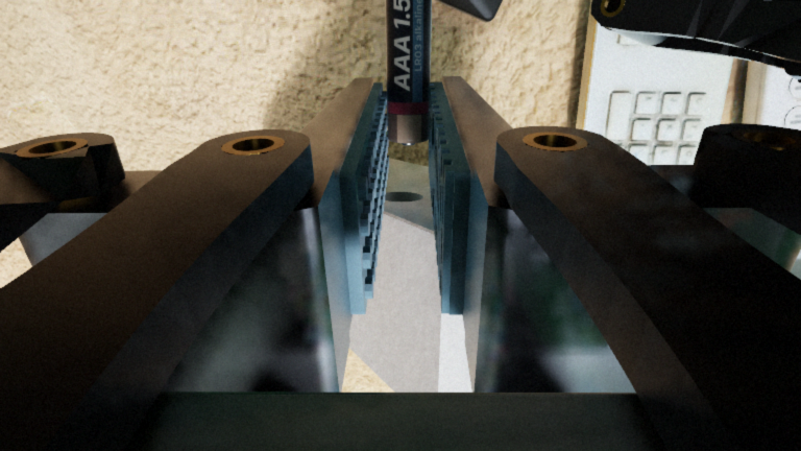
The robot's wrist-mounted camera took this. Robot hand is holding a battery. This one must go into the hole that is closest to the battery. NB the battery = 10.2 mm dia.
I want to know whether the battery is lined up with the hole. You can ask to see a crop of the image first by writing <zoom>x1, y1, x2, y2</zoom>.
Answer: <zoom>180, 0, 500, 320</zoom>
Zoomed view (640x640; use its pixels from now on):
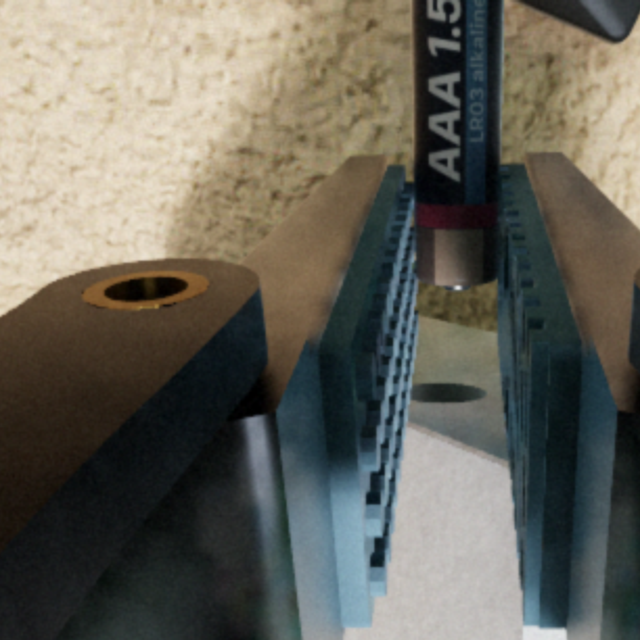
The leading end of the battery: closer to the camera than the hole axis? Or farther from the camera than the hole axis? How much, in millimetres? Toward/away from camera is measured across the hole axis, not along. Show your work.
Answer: Leading end at (456, 288), hole at (441, 392)
Gap along the axis ≈ 14.8 mm
Pushed straight in, it lands at (454, 405)
Its miss has a component of 12.6 px closer to the camera
Scale that way ≈ 1.71 px/mm
Offset = 12.6 / 1.71 = 7.4 mm
So: Closer, 7.4 mm
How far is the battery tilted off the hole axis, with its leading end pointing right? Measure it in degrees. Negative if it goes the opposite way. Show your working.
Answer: Leading end at (456, 288)
30 mm back along its center line: (457, 20)
If it were straight, that would be at (461, 23)
The difference has a component of 4.0 px left
At about 8.9 px/mm, that's 4.0 / 8.9 = 0.4 mm
Its tail end leans asin(0.4 / 30) = 1° that way, so its leading end points right
So: 1
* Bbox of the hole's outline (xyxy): [395, 383, 487, 403]
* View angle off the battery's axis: 79°
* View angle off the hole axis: 77°
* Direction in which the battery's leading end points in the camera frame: [0.00, 0.93, 0.36]
